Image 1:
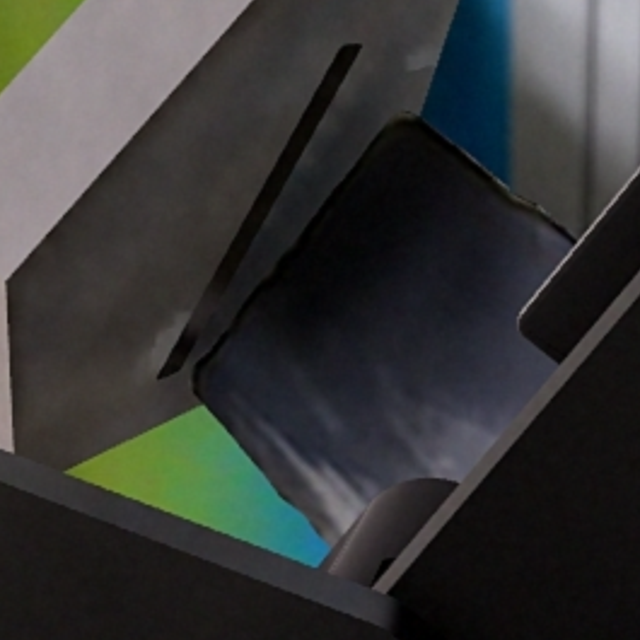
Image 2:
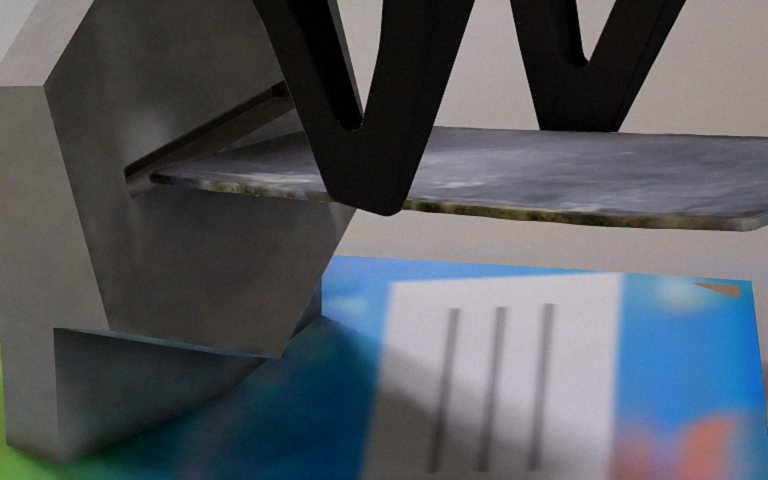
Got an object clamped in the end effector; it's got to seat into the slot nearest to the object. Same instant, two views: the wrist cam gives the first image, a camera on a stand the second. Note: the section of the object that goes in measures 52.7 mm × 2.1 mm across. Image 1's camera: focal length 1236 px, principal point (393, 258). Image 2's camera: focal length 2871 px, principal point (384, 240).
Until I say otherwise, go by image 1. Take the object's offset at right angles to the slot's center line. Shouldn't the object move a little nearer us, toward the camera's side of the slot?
Yes
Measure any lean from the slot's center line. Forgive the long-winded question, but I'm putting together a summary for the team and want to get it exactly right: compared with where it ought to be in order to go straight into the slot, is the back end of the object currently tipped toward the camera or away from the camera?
Away
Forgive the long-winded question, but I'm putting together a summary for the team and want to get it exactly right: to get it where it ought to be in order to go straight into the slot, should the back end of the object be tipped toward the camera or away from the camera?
Toward
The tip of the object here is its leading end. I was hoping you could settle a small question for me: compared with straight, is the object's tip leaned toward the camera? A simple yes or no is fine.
Yes
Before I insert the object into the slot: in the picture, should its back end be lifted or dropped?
Lifted
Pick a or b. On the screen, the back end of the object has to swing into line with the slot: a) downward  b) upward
b
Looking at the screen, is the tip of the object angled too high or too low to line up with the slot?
Too high
